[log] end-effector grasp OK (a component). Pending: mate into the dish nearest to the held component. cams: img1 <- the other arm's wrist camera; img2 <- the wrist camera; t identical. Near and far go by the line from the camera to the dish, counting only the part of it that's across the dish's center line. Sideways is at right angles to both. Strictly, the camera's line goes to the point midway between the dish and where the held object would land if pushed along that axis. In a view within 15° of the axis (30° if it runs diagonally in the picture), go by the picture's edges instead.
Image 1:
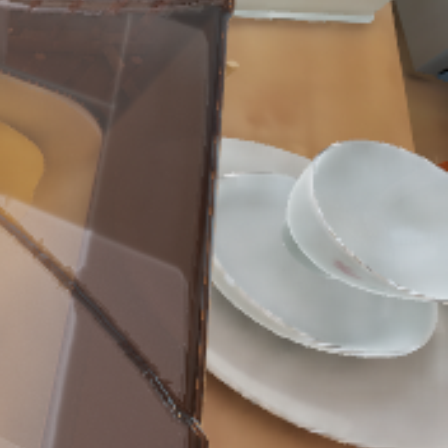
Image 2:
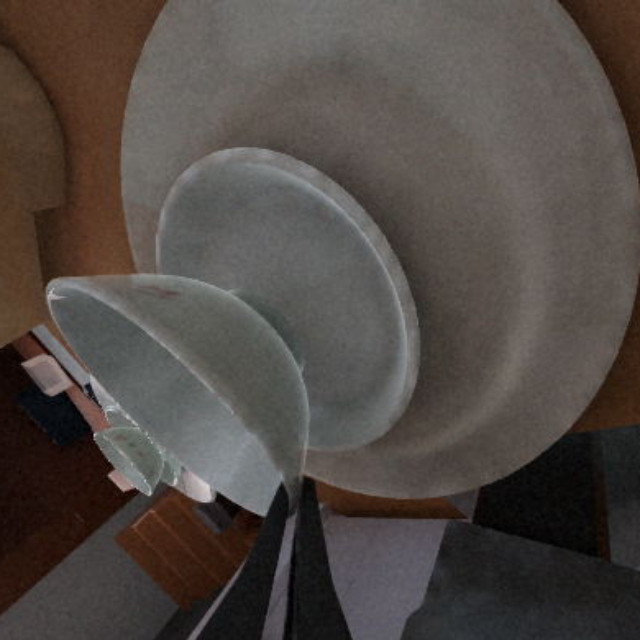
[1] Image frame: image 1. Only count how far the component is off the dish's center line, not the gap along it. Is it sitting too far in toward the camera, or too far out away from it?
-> Too far out away from it
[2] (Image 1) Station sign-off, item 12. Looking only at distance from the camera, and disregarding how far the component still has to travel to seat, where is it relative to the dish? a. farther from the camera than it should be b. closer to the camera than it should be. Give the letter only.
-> a
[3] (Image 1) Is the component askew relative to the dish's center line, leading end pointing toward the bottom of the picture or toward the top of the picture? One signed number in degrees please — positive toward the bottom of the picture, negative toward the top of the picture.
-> -7
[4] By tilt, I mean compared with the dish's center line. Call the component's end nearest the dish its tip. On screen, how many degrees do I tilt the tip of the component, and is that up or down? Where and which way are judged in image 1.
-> 7°, down
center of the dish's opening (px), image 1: (312, 254)
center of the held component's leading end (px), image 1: (317, 245)
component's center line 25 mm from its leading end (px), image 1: (352, 233)
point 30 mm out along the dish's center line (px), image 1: (351, 235)
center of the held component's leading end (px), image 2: (260, 338)
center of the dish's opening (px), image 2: (260, 339)
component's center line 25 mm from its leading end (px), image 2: (225, 370)
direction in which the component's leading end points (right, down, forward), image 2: [0.58, -0.65, 0.50]
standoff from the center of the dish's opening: 4.7 mm
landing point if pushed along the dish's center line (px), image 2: (266, 334)
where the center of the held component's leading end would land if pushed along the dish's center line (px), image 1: (312, 248)
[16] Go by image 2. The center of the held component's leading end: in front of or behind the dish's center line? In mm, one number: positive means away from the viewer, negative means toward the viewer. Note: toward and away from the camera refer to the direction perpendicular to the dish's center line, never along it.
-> -5.9
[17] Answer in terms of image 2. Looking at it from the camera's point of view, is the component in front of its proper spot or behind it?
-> front
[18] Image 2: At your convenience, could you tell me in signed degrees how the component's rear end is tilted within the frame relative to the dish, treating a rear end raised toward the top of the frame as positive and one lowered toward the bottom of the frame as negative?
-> -4°
